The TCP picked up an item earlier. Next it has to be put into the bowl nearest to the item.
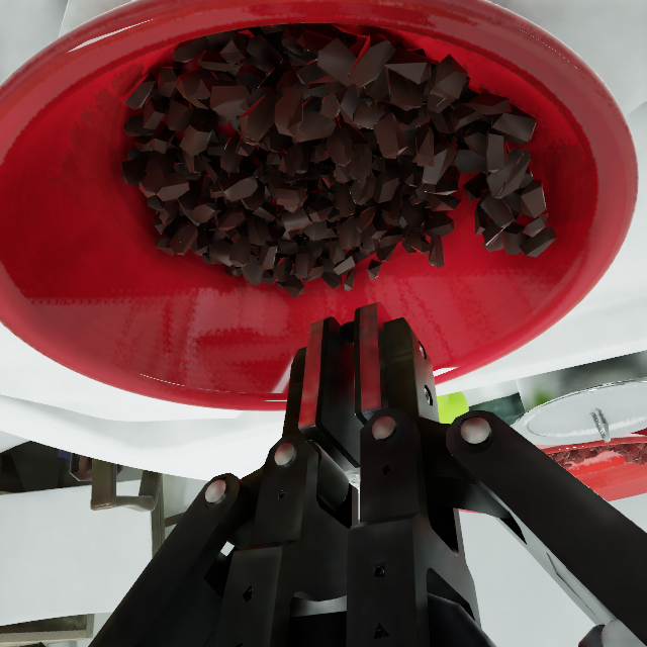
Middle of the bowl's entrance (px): (312, 294)
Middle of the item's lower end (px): (356, 325)
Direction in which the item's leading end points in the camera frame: [-0.07, -0.86, 0.51]
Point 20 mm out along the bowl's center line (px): (316, 361)
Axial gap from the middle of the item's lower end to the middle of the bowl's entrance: 4.8 mm
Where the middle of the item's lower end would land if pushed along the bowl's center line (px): (354, 311)

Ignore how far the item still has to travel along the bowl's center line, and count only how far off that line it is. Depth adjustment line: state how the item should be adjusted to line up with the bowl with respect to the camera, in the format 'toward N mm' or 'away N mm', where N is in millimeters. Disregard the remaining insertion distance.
toward 10.6 mm

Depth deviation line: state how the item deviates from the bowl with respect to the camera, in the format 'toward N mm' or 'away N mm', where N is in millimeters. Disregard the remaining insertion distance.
away 10.6 mm

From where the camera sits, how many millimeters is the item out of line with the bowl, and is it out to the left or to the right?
11.2 mm, to the right

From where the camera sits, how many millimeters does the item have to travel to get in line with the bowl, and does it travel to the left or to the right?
11.2 mm, to the left
